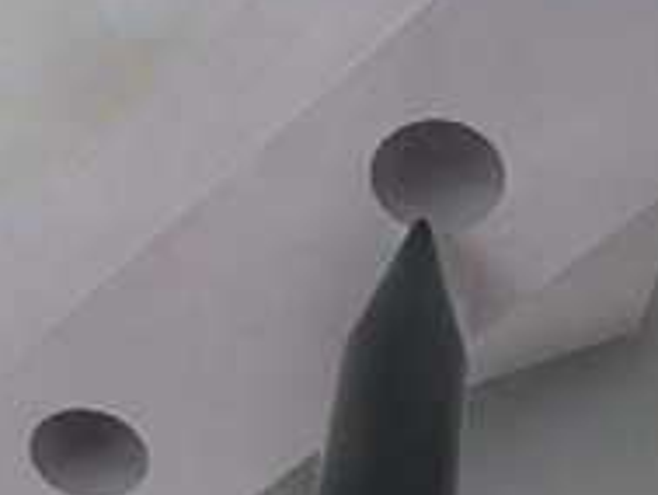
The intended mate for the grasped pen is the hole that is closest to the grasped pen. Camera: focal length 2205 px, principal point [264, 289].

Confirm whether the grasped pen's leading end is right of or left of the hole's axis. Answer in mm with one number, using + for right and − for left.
-0.7

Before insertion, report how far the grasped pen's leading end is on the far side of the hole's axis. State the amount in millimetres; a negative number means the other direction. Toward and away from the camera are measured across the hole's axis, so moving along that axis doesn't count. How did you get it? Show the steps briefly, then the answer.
Leading end at [422, 218], hole at [437, 177]
Gap along the axis ≈ 0.7 mm
Pushed straight in, it lands at [423, 211]
Its miss has a component of 35.9 px away from the camera
Scale that way ≈ 12.44 px/mm
Offset = 35.9 / 12.44 = 2.9 mm
=> 2.9
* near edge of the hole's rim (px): [443, 119]
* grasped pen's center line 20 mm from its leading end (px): [398, 408]
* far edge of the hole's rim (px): [431, 232]
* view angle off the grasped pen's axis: 35°
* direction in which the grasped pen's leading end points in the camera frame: [0.13, -0.59, 0.80]
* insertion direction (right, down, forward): [0.12, -0.60, 0.79]
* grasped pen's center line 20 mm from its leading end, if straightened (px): [401, 411]
